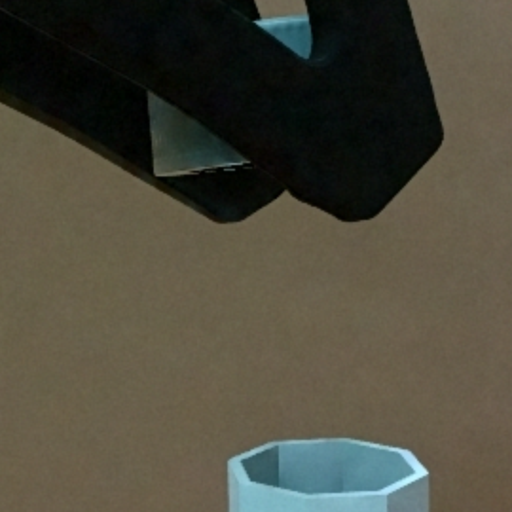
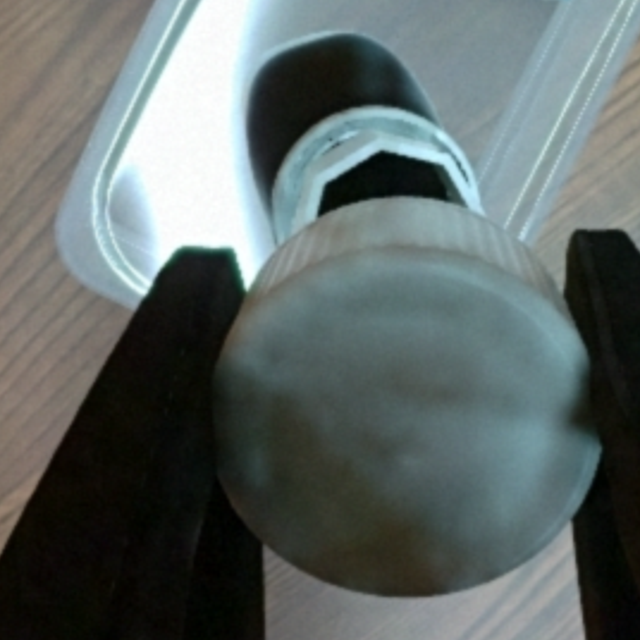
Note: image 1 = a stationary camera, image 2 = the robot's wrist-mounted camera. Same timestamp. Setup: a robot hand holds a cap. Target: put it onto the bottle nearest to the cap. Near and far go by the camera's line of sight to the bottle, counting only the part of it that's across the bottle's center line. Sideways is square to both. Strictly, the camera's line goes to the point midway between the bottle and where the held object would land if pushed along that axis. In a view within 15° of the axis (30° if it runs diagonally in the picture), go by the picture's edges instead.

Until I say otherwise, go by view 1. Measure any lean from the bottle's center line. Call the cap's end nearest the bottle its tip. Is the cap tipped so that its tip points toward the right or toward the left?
Its tip points toward the right.
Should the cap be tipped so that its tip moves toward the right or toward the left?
Its tip should move toward the left.
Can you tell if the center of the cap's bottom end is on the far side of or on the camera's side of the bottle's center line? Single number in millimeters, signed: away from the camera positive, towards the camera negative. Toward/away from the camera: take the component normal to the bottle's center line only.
3.1
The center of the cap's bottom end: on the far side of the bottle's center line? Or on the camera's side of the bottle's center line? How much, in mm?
far side, 3.1 mm
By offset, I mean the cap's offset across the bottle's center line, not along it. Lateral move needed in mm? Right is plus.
5.3 mm
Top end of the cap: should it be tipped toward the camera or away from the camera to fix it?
toward
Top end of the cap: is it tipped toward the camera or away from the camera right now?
away
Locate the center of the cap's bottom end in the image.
[277, 161]
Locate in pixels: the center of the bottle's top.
[326, 466]
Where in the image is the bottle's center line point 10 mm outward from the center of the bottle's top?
[325, 387]
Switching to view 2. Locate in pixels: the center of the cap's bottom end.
[404, 363]
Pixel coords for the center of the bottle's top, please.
[393, 233]
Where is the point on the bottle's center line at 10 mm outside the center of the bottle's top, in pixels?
[406, 251]
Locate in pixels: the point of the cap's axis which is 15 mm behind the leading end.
[405, 440]
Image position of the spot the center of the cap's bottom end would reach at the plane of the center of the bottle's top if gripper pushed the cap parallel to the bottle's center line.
[354, 262]
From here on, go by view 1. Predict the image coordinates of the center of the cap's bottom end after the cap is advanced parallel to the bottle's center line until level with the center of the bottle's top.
[282, 458]
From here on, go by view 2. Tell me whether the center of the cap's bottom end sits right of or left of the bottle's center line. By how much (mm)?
left, 6.1 mm
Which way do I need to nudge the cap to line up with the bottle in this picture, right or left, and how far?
Right, 6.1 mm
